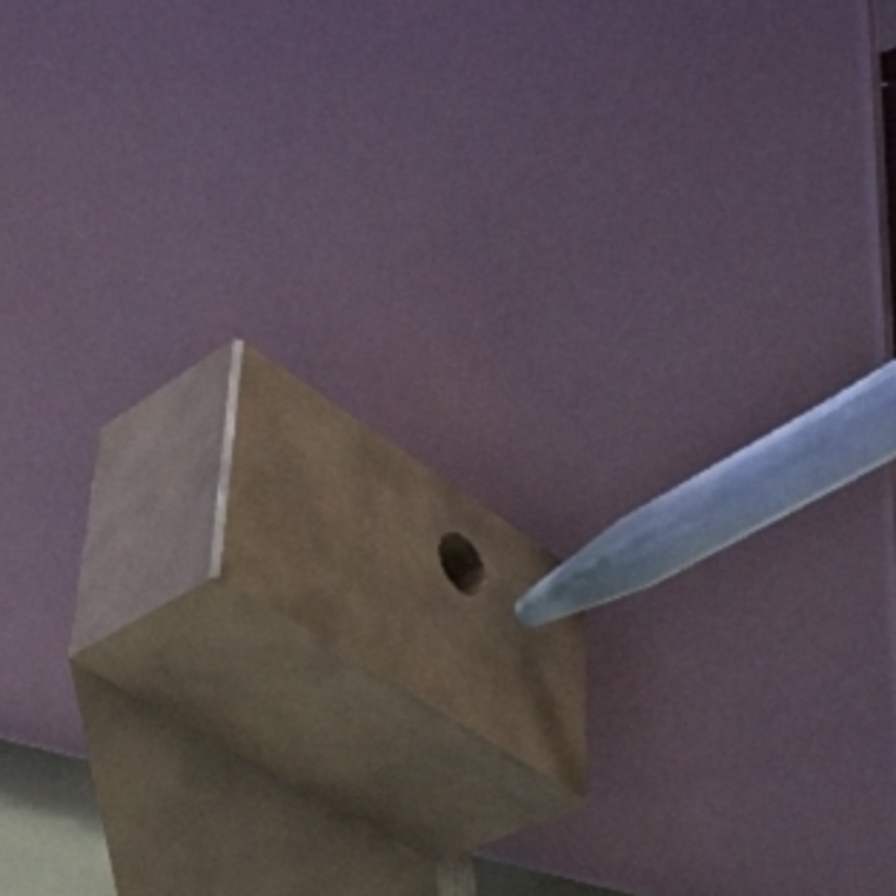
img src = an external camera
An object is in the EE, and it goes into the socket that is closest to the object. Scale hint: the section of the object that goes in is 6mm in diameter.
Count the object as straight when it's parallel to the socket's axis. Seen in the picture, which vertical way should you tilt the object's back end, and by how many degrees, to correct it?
Down, 3.5°
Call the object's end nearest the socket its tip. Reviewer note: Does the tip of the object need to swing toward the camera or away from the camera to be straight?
The tip needs to swing 12.4° toward the camera.
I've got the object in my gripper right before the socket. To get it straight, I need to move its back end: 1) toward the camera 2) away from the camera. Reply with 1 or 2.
2
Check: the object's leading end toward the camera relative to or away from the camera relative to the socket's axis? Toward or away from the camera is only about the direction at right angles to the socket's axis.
Away
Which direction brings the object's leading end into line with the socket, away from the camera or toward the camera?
Toward
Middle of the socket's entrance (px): (462, 564)
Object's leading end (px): (528, 612)
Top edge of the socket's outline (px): (446, 532)
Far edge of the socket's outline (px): (480, 555)
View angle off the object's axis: 45.6°
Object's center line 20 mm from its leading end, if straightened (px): (703, 529)
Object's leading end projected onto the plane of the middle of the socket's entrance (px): (504, 623)
